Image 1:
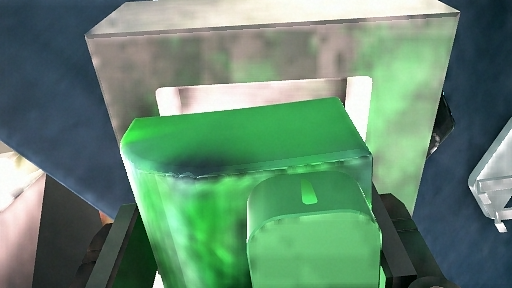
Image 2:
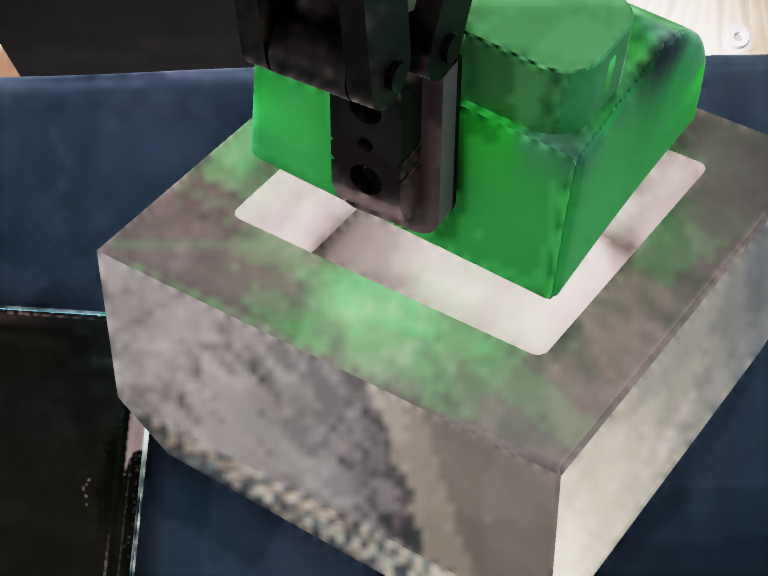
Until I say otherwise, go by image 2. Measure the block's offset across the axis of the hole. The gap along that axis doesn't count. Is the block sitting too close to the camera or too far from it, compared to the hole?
Too far
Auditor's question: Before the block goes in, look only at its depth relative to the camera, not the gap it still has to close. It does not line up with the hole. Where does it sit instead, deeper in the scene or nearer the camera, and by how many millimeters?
Deeper in the scene, 8 mm
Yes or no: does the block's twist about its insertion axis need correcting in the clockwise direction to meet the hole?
Yes
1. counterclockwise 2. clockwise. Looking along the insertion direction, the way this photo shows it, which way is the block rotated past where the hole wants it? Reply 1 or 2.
1
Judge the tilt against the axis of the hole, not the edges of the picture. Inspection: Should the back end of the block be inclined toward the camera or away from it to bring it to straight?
The back end should be inclined 4° away from the camera.
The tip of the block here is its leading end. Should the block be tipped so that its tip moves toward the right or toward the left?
Its tip should move toward the right.
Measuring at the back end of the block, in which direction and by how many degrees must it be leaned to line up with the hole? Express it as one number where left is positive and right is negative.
+5°
